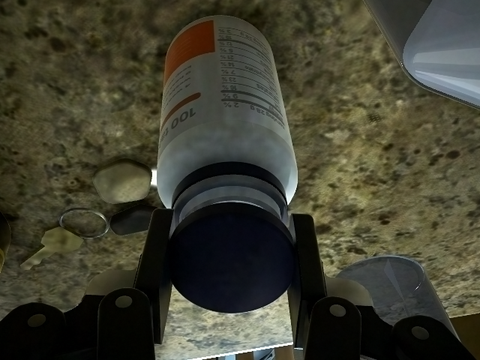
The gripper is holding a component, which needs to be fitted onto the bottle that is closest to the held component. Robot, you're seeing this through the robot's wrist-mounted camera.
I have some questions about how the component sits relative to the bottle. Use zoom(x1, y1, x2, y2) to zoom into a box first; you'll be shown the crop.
zoom(130, 150, 310, 330)
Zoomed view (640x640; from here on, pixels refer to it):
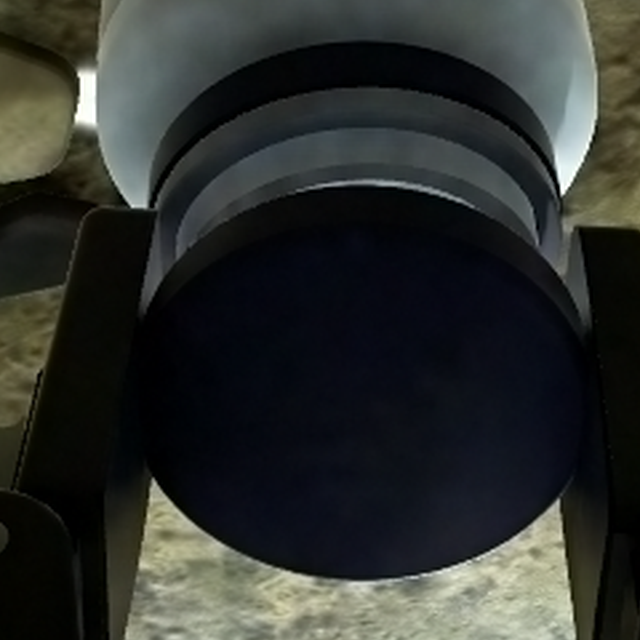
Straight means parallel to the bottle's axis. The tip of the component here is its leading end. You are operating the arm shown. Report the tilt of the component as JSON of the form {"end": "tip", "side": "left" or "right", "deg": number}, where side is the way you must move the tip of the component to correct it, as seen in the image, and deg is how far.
{"end": "tip", "side": "left", "deg": 3}
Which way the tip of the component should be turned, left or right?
It should be turned to the left.
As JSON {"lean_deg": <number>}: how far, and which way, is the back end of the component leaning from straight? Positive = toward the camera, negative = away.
{"lean_deg": 13}
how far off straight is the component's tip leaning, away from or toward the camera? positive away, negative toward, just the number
+13°
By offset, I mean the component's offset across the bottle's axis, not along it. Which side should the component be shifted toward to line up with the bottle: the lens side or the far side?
the far side
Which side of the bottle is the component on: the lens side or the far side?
the lens side
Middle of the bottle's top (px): (360, 290)
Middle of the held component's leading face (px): (363, 370)
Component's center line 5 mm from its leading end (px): (362, 408)
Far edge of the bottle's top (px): (367, 401)
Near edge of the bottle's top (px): (351, 162)
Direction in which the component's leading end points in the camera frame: [0.00, -0.52, 0.86]
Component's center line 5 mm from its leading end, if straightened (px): (366, 418)
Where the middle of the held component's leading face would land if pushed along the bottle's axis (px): (357, 286)
